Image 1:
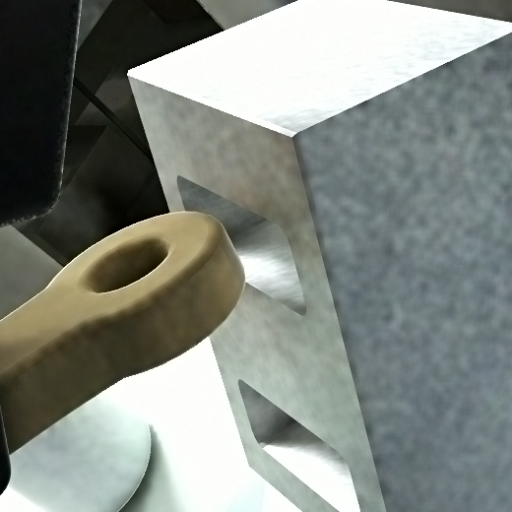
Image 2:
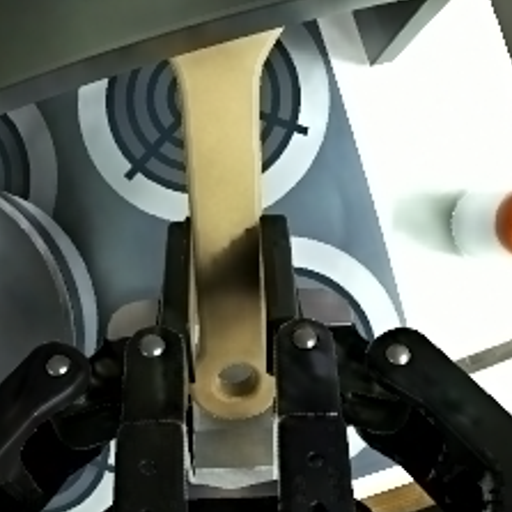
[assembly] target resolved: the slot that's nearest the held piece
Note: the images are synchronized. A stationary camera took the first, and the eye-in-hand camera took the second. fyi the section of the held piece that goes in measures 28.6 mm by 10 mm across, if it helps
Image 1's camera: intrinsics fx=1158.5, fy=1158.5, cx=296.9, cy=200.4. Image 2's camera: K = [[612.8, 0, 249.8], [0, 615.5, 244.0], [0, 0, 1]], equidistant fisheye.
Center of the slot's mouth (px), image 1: (237, 241)
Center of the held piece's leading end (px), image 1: (223, 237)
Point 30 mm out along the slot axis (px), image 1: (54, 334)
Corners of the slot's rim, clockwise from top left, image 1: (173, 172), (285, 228), (309, 320), (197, 252)
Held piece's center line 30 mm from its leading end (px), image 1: (47, 356)
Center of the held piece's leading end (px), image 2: (237, 411)
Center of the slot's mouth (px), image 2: (242, 411)
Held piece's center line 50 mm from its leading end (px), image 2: (227, 262)
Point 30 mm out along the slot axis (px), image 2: (239, 336)
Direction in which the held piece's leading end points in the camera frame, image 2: [0.04, 0.92, 0.38]
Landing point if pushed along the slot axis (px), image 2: (237, 417)
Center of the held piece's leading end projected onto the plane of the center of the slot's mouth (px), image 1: (238, 229)
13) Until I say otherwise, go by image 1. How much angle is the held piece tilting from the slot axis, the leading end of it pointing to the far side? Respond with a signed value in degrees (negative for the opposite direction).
-3
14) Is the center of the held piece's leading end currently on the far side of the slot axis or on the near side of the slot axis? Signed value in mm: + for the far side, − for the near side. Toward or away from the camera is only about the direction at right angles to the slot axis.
-3
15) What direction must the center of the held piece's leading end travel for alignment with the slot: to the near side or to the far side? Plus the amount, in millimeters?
Far side, 3 mm
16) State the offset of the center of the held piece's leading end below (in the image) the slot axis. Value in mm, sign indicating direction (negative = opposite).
-2
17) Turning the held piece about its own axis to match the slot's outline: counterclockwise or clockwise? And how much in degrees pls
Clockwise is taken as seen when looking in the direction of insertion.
Clockwise, 5°
